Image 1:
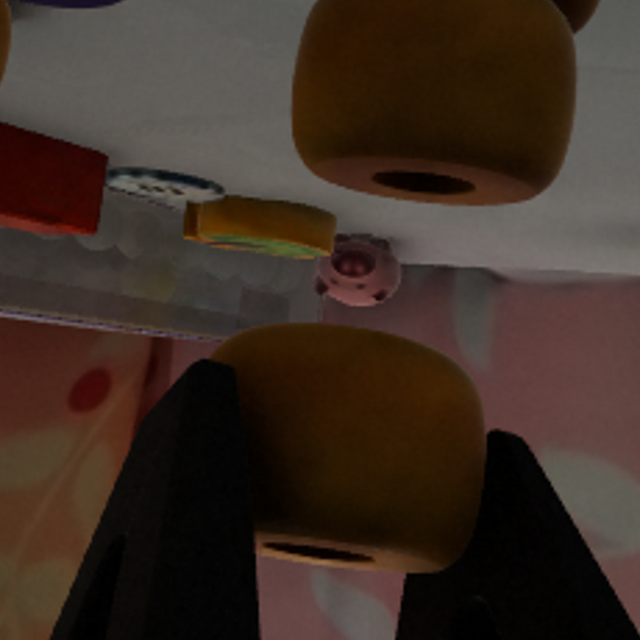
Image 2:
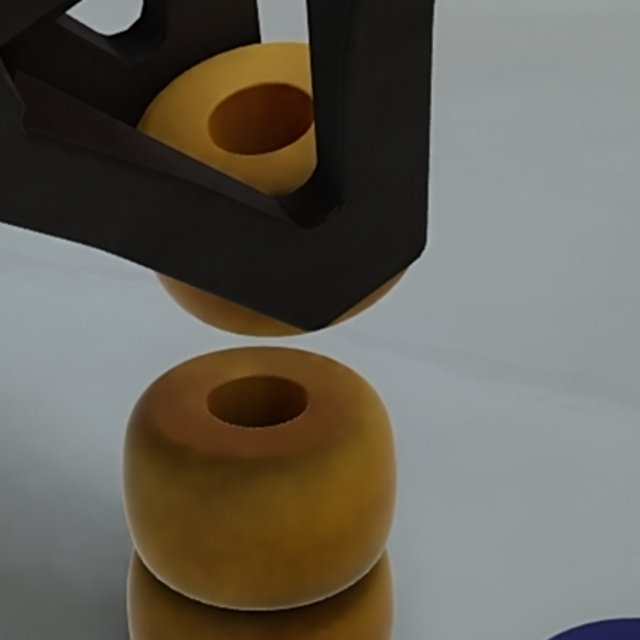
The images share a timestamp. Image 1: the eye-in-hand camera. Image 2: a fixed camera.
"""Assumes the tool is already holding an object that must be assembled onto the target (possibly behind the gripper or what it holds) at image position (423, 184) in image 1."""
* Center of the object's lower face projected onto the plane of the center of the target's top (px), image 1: [368, 177]
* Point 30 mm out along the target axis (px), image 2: [248, 140]

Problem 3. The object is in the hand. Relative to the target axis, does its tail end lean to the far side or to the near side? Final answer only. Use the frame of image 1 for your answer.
Near side
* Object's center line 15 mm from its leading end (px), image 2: [267, 144]
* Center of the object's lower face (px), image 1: [347, 361]
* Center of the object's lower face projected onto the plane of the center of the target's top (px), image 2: [298, 417]
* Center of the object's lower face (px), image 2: [293, 257]
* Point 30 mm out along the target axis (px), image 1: [390, 484]
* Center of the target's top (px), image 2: [257, 399]

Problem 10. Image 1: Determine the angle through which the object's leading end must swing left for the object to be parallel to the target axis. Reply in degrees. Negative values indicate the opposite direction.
1
